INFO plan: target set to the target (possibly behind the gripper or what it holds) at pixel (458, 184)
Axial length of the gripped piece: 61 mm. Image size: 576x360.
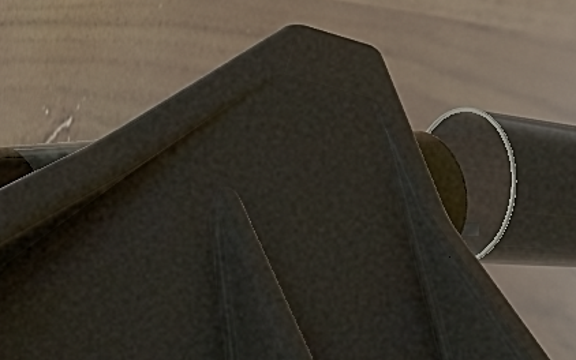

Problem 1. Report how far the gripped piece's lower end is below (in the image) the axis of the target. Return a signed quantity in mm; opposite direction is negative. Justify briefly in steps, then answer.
Leading end at [421, 196], target at [458, 184]
Gap along the axis ≈ 3.8 mm
Pushed straight in, it lands at [445, 198]
Its miss has a component of 14.5 px down in the image
Scale that way ≈ 8.28 px/mm
Offset = 14.5 / 8.28 = 1.8 mm
=> 1.8

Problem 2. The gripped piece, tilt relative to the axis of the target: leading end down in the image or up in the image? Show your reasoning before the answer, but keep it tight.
Leading end at [421, 196]
10 mm back along its center line: [359, 204]
If it were straight, that would be at [355, 190]
The difference has a component of 13.4 px down in the image
At about 8.78 px/mm, that's 13.4 / 8.78 = 1.5 mm
Its rear end leans asin(1.5 / 10) = 9° that way, so its leading end points up in the image
=> up

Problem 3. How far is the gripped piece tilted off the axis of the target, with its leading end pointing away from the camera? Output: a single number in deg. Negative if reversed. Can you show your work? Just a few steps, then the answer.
Leading end at [421, 196]
10 mm back along its center line: [359, 204]
If it were straight, that would be at [355, 190]
The difference has a component of 4.0 px toward the camera
At about 5.29 px/mm, that's 4.0 / 5.29 = 0.8 mm
Its rear end leans asin(0.8 / 10) = 5° that way, so its leading end points away from the camera
=> 5

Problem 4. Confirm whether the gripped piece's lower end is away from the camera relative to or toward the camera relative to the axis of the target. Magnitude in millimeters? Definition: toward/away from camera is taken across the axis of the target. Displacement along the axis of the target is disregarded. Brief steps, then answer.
Leading end at [421, 196], target at [458, 184]
Gap along the axis ≈ 3.8 mm
Pushed straight in, it lands at [445, 198]
Its miss has a component of 12.1 px away from the camera
Scale that way ≈ 5.49 px/mm
Offset = 12.1 / 5.49 = 2.2 mm
=> 2.2 mm away

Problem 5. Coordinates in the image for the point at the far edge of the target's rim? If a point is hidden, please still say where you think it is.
[411, 180]

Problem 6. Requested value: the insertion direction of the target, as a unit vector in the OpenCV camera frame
[0.77, 0.15, 0.62]

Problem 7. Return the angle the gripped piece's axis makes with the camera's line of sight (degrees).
46

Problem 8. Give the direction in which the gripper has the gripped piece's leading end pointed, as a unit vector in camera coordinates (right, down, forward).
[0.73, 0.00, 0.68]

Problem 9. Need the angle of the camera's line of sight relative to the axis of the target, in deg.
48

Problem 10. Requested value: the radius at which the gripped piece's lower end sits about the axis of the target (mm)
2.8
